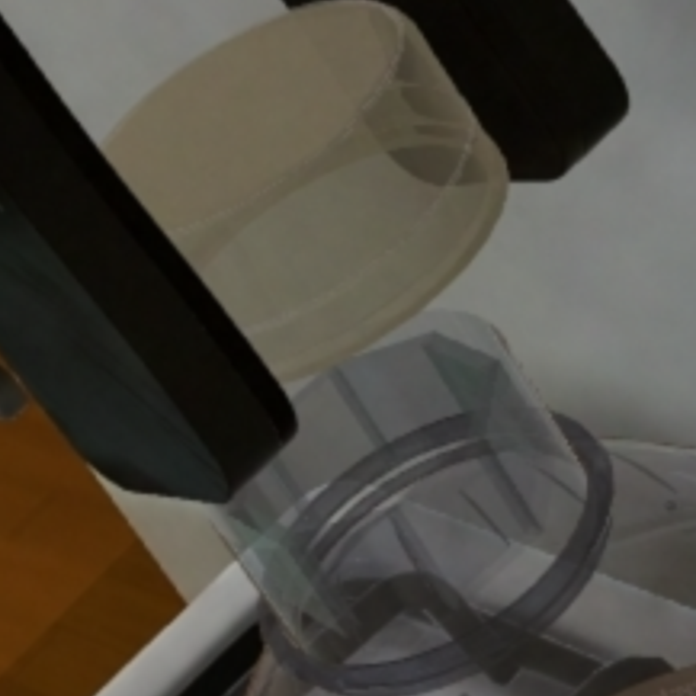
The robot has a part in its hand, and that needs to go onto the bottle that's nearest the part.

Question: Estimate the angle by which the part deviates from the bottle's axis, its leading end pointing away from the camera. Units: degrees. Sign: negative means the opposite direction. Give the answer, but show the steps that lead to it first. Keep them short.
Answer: If it were straight, the part would be seen about 61° from end-on
It's seen about 63° from end-on
Its top leans 63 - 61 = 2° further from the camera, so its leading end points nearer to the camera
Answer: -2
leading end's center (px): (328, 261)
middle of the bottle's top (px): (360, 438)
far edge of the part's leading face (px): (280, 190)
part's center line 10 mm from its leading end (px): (258, 152)
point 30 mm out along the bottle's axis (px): (155, 125)
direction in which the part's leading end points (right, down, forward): [0.56, 0.71, 0.42]
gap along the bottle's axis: 13.8 mm
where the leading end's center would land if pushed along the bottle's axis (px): (418, 402)
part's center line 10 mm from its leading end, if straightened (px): (259, 154)
